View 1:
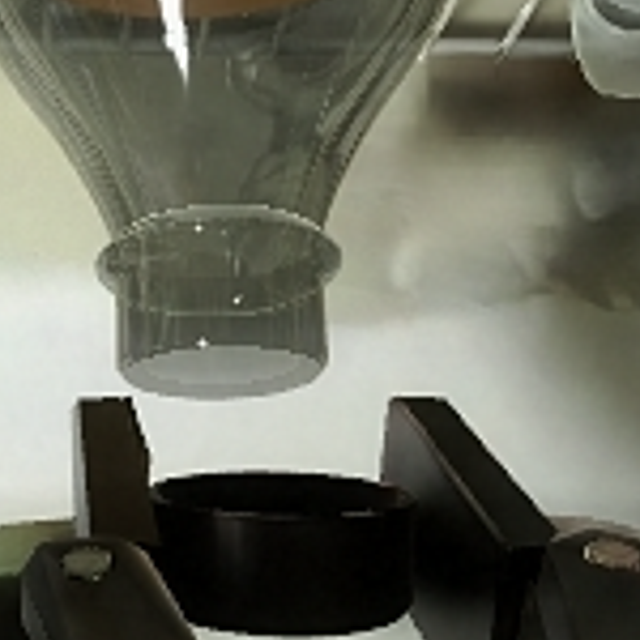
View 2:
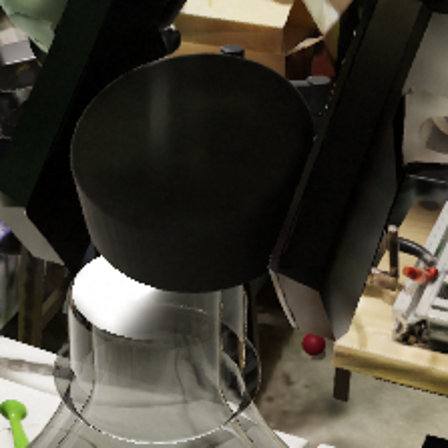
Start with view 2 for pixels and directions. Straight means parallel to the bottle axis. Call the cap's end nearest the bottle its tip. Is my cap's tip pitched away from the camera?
Yes.
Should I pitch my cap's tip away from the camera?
No.
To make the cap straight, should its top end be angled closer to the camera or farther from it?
It should be angled farther from the camera.
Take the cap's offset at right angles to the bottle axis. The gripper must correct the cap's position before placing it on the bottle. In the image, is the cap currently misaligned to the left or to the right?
To the right
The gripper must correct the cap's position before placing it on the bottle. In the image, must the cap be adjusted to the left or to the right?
To the left
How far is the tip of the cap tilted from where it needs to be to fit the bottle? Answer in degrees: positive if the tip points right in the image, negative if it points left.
+7°
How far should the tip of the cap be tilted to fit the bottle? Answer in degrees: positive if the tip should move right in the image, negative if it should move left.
-7°
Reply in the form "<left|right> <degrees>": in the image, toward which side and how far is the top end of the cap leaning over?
left 7
